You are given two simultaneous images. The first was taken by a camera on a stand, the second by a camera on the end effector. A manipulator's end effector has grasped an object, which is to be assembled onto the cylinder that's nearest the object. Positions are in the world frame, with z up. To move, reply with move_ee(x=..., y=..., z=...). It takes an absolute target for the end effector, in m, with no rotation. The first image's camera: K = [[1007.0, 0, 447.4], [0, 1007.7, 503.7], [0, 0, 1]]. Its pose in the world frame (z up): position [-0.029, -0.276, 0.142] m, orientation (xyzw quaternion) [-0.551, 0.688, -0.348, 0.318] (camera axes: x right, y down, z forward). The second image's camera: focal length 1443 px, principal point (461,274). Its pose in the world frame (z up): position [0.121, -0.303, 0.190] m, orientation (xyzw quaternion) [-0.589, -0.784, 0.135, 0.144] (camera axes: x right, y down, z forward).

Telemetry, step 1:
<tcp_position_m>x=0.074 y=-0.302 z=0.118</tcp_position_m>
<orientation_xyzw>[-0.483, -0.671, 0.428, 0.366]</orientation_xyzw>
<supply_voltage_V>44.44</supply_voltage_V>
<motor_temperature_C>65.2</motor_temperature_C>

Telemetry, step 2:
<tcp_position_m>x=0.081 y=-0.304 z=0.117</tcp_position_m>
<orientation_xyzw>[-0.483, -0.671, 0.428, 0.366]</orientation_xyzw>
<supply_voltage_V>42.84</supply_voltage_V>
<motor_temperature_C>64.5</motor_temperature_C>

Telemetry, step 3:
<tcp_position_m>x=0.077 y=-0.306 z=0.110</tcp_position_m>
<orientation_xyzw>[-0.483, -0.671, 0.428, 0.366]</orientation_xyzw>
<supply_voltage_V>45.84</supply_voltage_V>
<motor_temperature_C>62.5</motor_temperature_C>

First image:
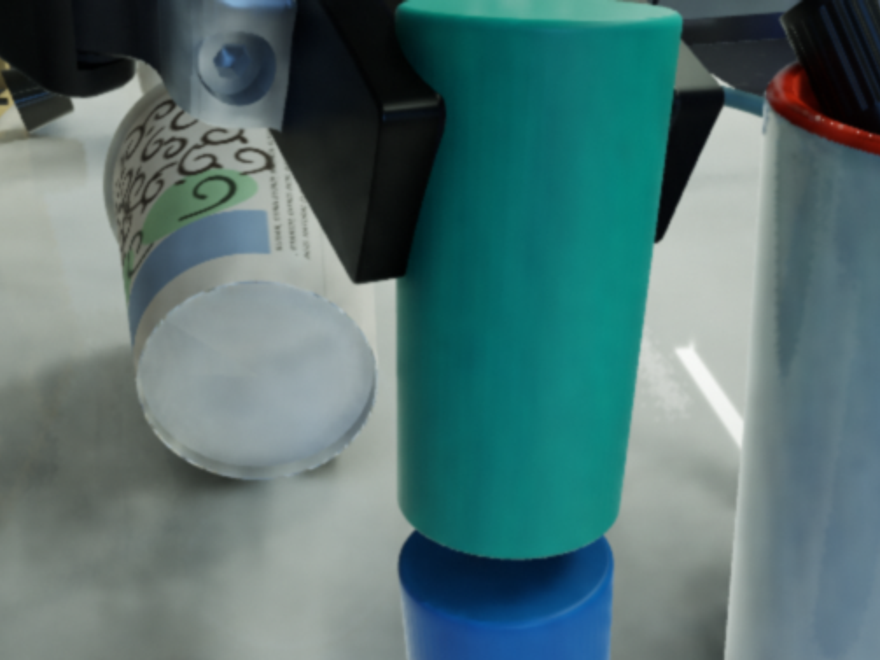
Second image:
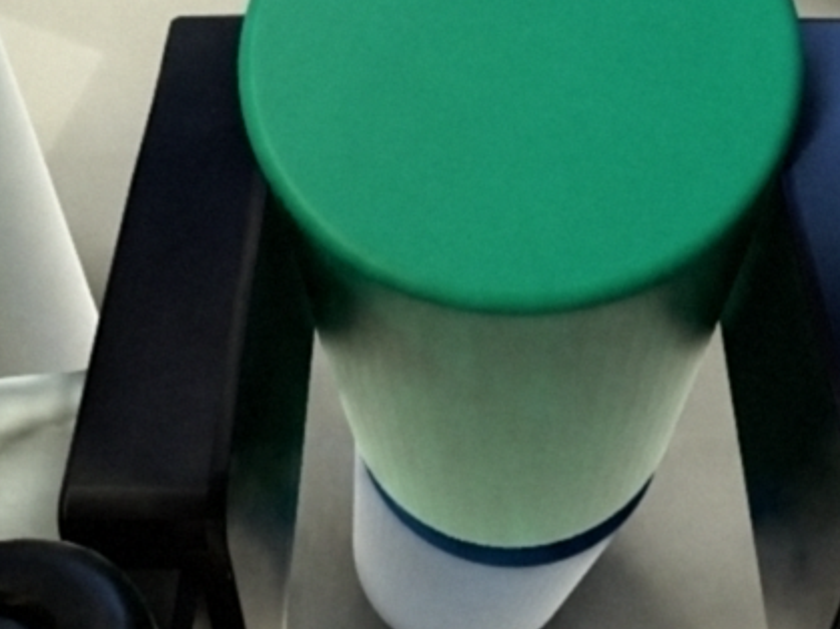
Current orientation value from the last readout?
[-0.483, -0.671, 0.428, 0.366]

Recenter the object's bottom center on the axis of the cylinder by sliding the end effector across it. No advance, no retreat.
move_ee(x=0.076, y=-0.305, z=0.110)

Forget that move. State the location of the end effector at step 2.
x=0.081 y=-0.304 z=0.117
